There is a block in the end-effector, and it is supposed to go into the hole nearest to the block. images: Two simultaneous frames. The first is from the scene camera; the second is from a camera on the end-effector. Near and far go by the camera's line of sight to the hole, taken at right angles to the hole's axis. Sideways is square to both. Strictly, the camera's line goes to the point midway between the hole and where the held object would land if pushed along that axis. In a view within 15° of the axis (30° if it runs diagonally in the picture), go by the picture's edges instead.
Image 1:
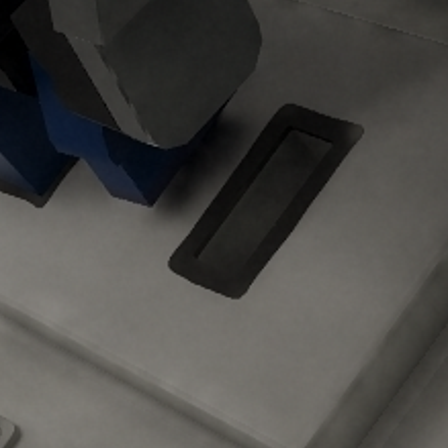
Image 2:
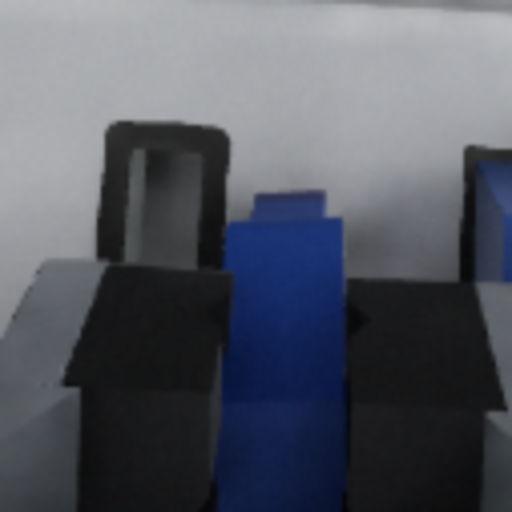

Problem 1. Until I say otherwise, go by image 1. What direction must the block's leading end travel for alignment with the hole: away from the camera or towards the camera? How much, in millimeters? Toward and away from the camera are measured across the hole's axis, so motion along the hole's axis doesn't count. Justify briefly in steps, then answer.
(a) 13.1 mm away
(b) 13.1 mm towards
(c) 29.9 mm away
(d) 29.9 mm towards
Image 1: leading end at x=174, y=142, hole at x=262, y=199
Image 2: leading end at x=295, y=292, hole at x=159, y=254
Let g be the gap along the axis, d the offset away from image 1's camera, and s the offset to the right in image 1
s ≈ -3.4 mm
In image 1 it looks 11.8 mm out along the axis: 0.7 g + 0.72 d + 0.01 s = 11.8
In image 2 it looks 12.9 mm across the axis (right is positive): 1.0 d + 0.05 s = 12.9
Solving: g = 3.5 mm, d = 13.1 mm
Answer: b
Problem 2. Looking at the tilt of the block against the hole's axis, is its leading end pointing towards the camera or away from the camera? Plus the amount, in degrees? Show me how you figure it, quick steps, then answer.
If it were straight, the block would be seen about 47° from end-on
It's seen about 49° from end-on
Its rear end leans 49 - 47 = 2° away from the camera, so its leading end points towards the camera
Answer: Towards, 2°
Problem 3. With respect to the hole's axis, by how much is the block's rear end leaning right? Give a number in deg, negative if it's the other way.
5
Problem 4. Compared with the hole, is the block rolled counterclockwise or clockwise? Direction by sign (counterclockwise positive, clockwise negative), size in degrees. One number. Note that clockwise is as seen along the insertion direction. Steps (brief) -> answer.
Across its leading end, its midline runs from x=131, y=202 to x=217, y=83
Matched to the hole, that would run from x=125, y=200 to x=223, y=85
So it's rolled about 6° counterclockwise
Answer: 6
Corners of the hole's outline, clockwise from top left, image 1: x=288, y=123, x=336, y=141, x=236, y=278, x=190, y=257
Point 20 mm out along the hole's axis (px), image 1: x=179, y=100
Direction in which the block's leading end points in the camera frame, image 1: [0.52, 0.57, 0.64]
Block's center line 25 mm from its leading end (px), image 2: x=282, y=464
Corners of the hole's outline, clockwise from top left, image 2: x=129, y=147, x=204, y=152, x=191, y=364, x=113, y=358
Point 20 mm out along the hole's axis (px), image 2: x=117, y=341
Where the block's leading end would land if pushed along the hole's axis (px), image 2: x=296, y=278
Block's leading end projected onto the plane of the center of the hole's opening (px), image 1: x=188, y=158
